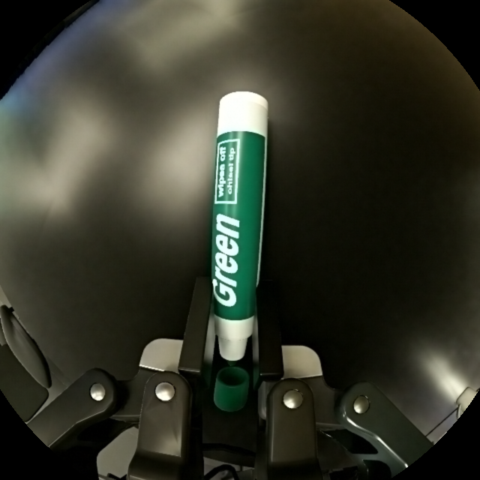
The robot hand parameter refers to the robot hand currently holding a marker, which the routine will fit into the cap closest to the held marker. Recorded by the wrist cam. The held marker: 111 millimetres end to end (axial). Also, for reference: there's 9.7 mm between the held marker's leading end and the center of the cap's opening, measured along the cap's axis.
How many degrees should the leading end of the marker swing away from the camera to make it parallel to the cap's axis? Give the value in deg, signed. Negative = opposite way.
0
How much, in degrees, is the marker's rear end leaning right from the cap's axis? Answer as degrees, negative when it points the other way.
1
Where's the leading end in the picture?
(231, 363)
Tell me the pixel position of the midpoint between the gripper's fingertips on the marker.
(234, 293)
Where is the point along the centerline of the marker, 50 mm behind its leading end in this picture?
(236, 262)
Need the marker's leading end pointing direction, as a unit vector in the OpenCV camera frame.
[-0.05, 0.99, 0.14]
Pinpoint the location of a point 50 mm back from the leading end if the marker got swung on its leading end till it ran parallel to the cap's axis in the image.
(234, 262)
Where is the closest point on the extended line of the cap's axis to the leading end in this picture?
(233, 363)
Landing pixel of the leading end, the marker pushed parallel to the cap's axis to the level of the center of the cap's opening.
(231, 376)
